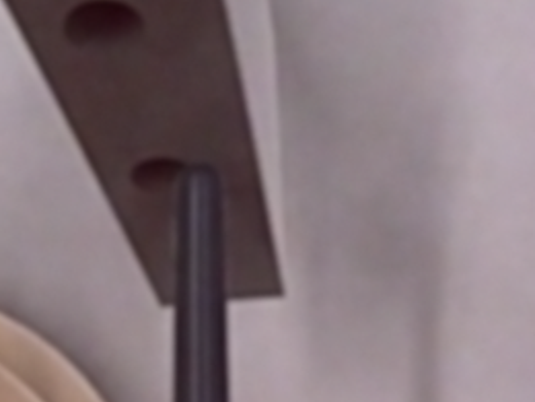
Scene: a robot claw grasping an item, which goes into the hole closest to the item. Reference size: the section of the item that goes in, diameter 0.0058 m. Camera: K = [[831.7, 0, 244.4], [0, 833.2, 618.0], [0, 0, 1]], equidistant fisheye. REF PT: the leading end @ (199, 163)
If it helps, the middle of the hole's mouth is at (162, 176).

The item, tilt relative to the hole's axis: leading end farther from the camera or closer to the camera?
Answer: Closer
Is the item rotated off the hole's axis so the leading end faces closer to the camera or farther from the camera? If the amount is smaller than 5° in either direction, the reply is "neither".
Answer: Closer
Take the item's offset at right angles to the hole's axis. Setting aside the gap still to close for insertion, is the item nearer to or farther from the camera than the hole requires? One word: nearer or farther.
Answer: nearer
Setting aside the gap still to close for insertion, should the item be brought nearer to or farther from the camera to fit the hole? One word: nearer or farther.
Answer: farther
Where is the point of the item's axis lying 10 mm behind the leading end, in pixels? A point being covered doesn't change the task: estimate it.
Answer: (200, 269)
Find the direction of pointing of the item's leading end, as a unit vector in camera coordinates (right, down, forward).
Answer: [0.00, -0.95, -0.32]
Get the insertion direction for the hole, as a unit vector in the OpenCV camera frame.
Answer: [-0.02, -0.99, 0.11]
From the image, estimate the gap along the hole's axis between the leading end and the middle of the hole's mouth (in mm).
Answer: 3.4
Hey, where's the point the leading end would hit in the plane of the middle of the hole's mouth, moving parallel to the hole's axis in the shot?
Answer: (200, 136)
